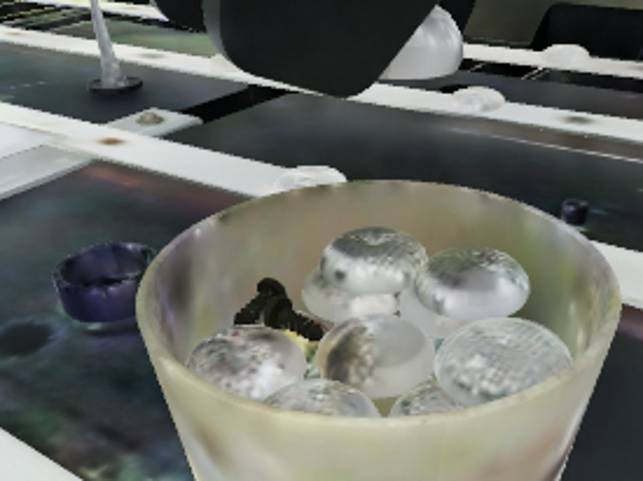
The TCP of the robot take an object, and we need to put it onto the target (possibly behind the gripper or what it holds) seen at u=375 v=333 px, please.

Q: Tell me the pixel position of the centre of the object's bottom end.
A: (367, 57)
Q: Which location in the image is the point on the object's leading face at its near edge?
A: (367, 78)
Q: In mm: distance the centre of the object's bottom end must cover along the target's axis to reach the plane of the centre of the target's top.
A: 32 mm
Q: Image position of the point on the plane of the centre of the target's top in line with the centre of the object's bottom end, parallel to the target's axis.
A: (370, 366)
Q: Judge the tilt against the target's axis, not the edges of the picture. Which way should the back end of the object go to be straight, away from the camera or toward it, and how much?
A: Toward the camera, 2 degrees.
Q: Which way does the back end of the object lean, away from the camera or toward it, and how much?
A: Away from the camera, 2 degrees.
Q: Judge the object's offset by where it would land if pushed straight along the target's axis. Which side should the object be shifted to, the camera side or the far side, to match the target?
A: The far side, 7 mm.
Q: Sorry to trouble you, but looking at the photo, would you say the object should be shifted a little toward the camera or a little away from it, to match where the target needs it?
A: away
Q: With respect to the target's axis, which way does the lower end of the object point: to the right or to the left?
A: left
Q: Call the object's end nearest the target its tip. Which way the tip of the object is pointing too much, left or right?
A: It points too much to the left.
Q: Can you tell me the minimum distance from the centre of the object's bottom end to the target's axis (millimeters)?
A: 7 mm
